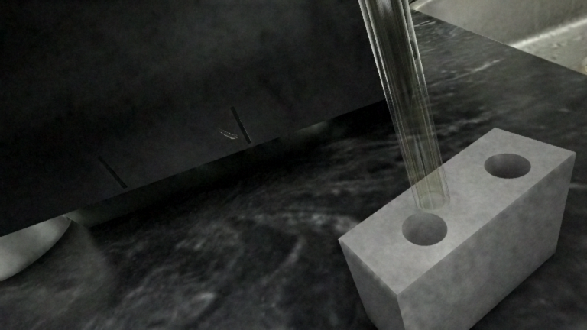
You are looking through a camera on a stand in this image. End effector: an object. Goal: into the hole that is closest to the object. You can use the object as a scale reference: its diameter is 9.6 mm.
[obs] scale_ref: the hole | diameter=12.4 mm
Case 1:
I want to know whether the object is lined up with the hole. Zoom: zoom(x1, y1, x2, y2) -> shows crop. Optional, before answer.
zoom(330, 120, 530, 320)
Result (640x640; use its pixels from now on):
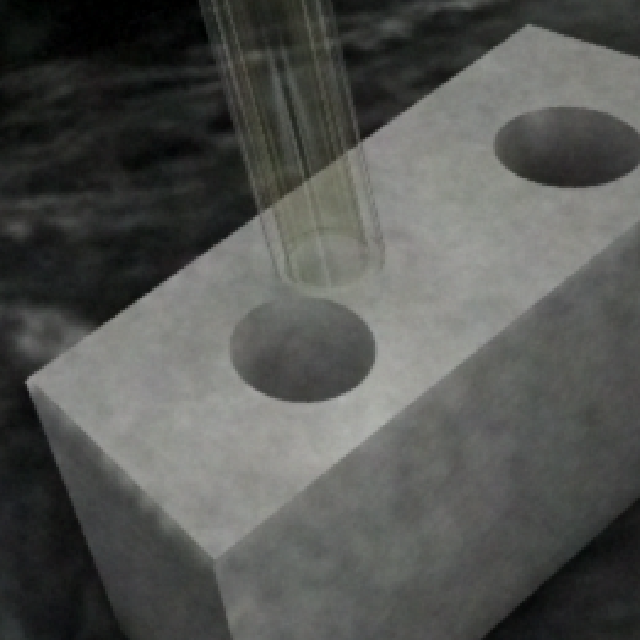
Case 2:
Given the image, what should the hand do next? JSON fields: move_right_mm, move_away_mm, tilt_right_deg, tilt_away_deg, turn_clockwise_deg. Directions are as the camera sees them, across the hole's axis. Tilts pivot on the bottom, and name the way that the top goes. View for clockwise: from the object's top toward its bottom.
{"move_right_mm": -3.3, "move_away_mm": -7.1, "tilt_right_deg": 5, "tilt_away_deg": -5, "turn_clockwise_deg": 0}
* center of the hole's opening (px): (300, 347)
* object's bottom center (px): (328, 261)
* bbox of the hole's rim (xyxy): [229, 296, 375, 402]
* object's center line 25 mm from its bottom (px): (271, 30)
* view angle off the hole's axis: 40°
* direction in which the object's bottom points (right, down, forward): [0.38, 0.81, 0.45]
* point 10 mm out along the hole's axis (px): (289, 270)
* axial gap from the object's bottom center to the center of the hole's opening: 3.5 mm
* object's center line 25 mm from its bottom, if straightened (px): (303, 39)
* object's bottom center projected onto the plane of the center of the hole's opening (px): (331, 287)
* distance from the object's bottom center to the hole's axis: 7.8 mm
